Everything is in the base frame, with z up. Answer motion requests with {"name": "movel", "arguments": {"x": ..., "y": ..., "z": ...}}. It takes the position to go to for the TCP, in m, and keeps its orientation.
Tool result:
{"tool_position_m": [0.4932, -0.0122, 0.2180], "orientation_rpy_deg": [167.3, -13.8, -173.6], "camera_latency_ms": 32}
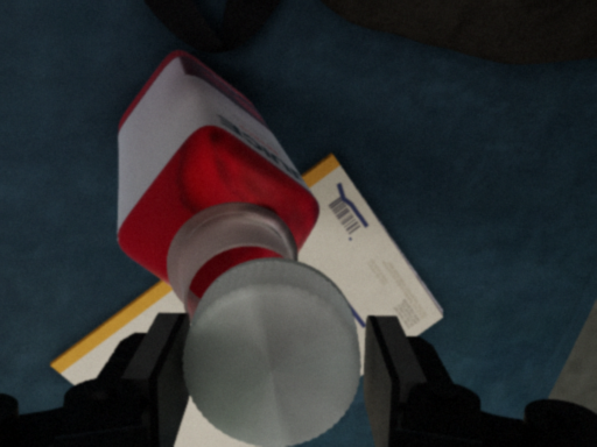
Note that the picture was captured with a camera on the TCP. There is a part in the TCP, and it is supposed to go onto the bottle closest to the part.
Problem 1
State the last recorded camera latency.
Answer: 32 ms

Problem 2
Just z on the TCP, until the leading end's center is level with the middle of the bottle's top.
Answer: {"name": "movel", "arguments": {"x": 0.4932, "y": -0.0122, "z": 0.1942}}

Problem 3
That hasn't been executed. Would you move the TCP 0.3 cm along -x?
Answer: {"name": "movel", "arguments": {"x": 0.4902, "y": -0.0122, "z": 0.2180}}
